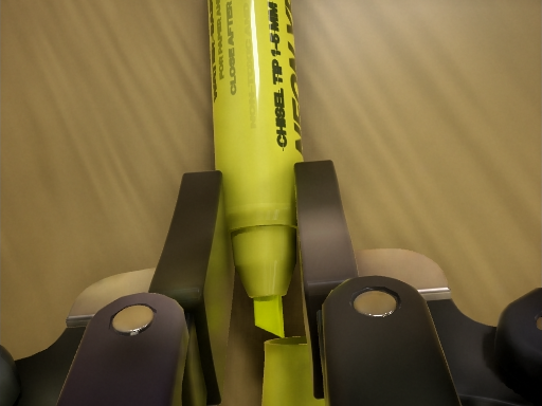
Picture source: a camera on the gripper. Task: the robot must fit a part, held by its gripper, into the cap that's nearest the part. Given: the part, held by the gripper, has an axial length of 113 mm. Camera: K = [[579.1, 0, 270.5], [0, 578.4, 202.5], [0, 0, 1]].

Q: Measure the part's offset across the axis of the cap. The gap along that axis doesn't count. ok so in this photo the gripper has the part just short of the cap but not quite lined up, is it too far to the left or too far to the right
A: too far to the left

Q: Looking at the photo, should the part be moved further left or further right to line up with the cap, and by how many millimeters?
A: Further right, 4.9 mm

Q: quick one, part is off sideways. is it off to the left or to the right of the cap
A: to the left

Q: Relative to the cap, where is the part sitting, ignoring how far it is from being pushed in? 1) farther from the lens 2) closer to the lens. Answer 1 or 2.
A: 2

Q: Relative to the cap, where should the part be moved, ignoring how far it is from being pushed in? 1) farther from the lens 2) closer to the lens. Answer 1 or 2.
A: 1

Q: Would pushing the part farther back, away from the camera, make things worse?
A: No

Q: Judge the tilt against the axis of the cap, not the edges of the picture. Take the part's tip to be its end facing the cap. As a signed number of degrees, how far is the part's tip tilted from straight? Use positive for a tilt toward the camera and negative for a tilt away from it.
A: +5°

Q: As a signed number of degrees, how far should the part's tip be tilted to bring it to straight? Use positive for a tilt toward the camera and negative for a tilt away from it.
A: -5°

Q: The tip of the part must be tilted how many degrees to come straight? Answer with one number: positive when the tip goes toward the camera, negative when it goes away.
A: -5°
